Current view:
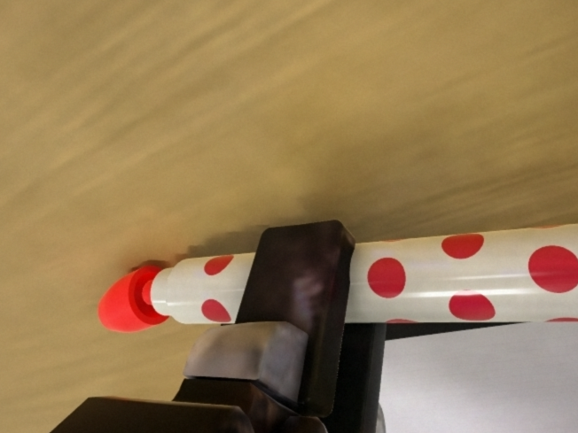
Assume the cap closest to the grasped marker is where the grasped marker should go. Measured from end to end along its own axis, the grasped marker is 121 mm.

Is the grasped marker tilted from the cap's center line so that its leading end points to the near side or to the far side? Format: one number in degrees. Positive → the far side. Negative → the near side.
-1
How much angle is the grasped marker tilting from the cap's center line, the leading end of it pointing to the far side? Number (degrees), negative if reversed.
-1
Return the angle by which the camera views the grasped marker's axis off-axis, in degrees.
43°
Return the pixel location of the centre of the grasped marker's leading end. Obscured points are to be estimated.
(148, 292)
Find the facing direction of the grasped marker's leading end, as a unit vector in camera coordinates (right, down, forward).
[-0.87, 0.20, 0.46]
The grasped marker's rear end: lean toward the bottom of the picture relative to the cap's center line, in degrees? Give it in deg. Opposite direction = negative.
14
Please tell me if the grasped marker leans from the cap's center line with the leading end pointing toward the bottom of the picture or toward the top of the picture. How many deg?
up, 14°
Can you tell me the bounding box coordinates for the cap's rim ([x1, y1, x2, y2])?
[134, 272, 170, 317]
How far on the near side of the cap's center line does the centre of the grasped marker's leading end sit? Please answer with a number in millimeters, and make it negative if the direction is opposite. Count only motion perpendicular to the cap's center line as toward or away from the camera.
5
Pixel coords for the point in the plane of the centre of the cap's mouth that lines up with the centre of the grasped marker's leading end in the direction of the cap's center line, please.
(140, 295)
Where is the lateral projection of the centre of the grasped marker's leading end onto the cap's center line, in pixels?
(161, 290)
